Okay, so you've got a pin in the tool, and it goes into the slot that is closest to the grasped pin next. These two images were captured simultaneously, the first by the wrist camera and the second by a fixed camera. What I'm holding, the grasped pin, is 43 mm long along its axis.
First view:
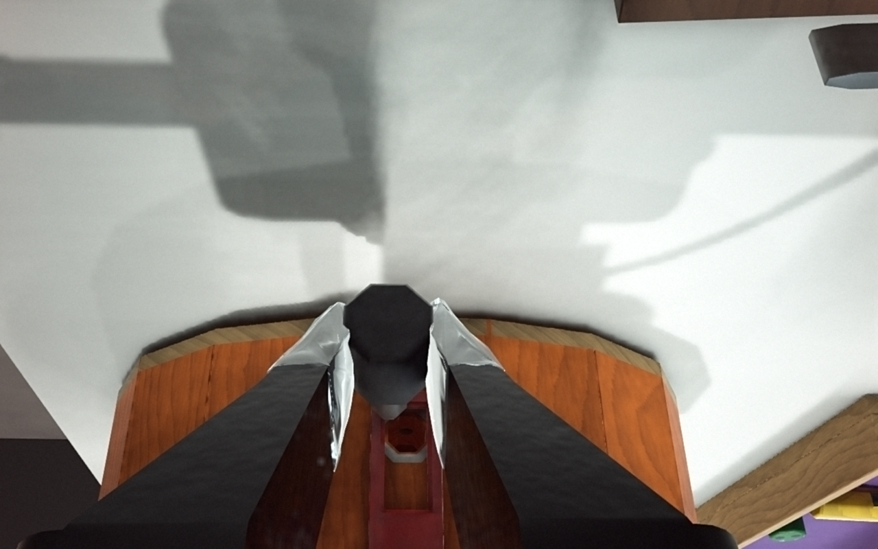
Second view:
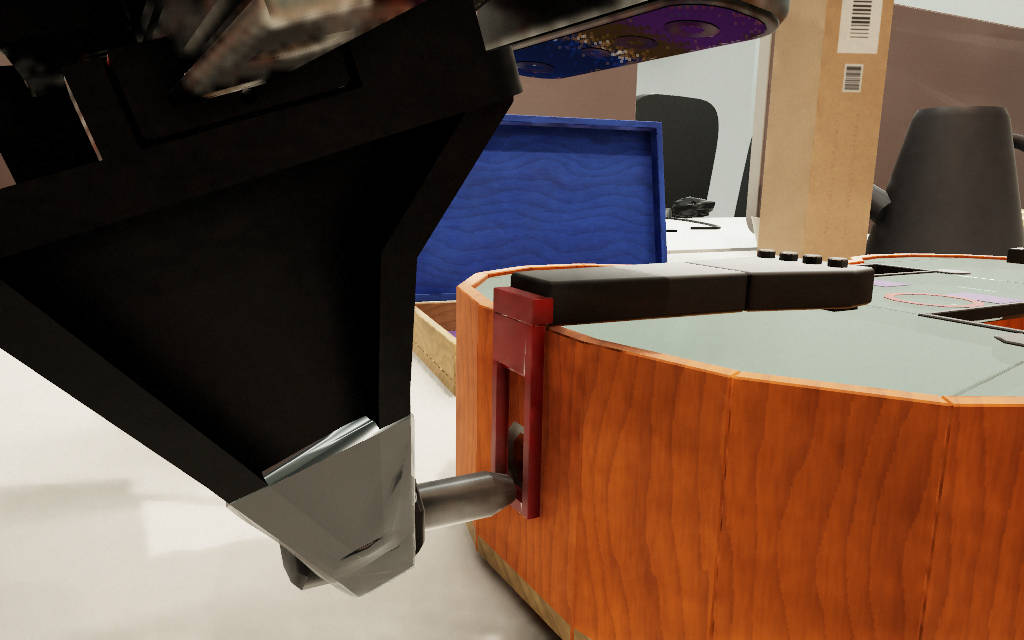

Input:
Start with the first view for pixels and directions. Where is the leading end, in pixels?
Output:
(388, 409)

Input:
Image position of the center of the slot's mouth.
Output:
(406, 455)

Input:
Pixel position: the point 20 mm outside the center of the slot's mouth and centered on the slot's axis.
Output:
(408, 420)

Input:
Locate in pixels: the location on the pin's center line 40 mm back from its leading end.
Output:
(388, 326)

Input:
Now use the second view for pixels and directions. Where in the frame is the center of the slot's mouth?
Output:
(509, 430)

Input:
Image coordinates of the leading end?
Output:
(510, 488)

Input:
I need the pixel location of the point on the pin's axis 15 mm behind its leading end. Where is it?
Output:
(440, 503)

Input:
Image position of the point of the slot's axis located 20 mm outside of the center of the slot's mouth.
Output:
(415, 446)

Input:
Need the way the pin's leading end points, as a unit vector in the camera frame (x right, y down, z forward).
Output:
[0.87, -0.07, 0.49]

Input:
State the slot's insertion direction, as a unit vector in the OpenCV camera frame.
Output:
[0.88, -0.08, 0.48]

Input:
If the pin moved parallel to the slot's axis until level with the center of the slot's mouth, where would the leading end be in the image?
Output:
(518, 486)

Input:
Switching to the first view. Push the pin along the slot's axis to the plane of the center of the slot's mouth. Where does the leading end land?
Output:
(388, 412)
